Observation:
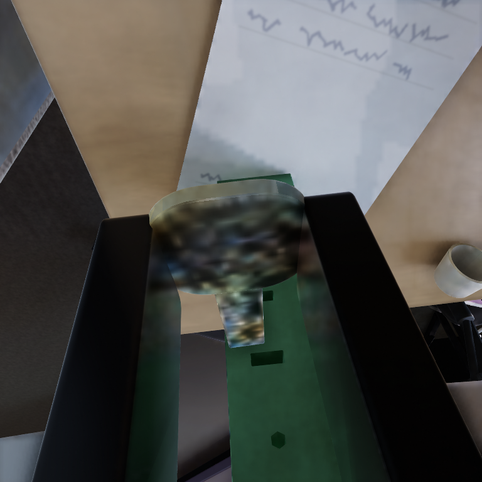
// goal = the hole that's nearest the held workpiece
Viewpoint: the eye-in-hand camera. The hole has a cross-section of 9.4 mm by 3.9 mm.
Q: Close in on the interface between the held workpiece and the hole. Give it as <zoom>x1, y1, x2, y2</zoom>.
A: <zoom>160, 200, 360, 400</zoom>
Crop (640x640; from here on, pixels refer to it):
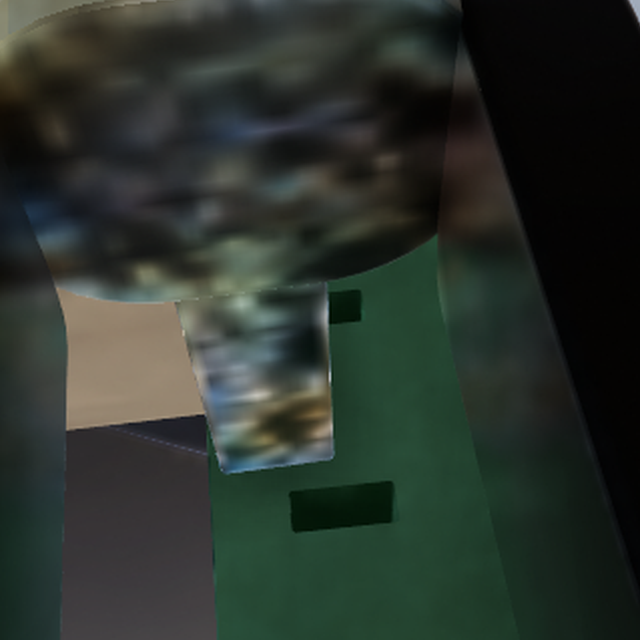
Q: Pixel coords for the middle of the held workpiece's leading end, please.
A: (275, 447)
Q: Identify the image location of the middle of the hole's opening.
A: (343, 506)
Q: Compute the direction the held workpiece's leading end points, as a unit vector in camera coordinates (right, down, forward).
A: [0.06, 0.56, 0.83]
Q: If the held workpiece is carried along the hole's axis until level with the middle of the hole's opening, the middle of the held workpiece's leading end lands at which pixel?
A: (288, 552)
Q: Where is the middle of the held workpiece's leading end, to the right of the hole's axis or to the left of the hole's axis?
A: left
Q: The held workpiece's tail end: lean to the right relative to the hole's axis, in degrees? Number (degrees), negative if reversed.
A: 0
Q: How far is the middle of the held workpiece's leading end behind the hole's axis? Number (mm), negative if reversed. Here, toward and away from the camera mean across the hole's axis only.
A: -3.8
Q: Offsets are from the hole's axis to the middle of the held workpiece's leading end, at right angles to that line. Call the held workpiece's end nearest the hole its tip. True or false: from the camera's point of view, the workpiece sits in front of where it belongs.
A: True
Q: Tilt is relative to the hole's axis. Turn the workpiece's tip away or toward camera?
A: toward
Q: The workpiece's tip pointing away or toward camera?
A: away
